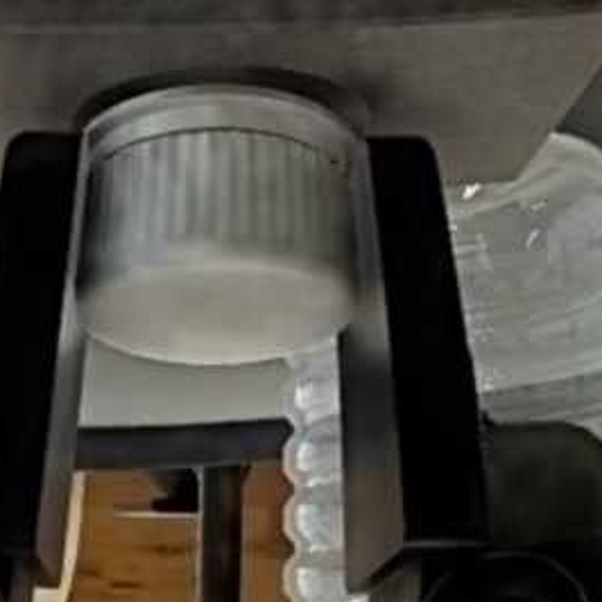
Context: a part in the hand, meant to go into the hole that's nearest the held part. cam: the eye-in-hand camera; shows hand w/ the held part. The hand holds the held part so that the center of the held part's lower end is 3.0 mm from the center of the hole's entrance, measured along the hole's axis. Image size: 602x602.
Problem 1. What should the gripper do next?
Swing the part's rear end 11° away from the camera, pivoting on its leading end. Move the part 1 mm right and 1 mm towards the camera. Then slide it straight in.
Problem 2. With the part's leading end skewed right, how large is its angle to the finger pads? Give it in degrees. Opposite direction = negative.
0
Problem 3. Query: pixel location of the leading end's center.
(215, 162)
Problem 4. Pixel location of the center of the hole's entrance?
(220, 131)
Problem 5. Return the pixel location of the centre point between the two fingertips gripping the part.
(215, 184)
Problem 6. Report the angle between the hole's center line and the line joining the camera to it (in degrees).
67°
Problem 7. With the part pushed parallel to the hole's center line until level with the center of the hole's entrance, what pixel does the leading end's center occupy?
(215, 133)
